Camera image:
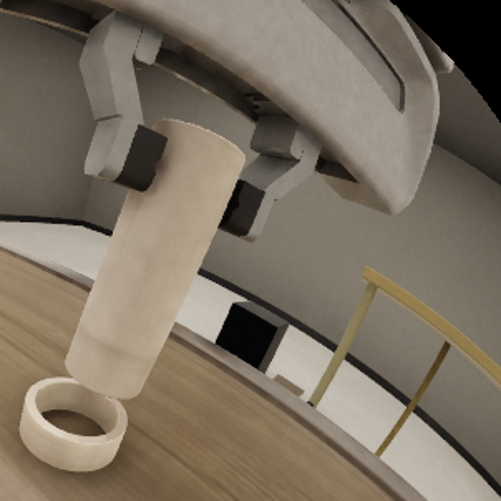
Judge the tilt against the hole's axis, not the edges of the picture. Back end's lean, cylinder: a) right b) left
a
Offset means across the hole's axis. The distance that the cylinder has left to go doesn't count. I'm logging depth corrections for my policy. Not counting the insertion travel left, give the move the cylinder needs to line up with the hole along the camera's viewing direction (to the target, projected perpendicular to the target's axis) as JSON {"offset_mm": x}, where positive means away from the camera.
{"offset_mm": -2.1}
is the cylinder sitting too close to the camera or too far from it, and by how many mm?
too far from the camera, 2.1 mm
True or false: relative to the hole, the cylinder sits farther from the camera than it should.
True
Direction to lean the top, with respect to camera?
Toward the camera.
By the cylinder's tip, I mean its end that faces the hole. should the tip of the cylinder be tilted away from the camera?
yes
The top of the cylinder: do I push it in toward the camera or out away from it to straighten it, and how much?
In toward the camera, 3 degrees
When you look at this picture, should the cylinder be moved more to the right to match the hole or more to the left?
left
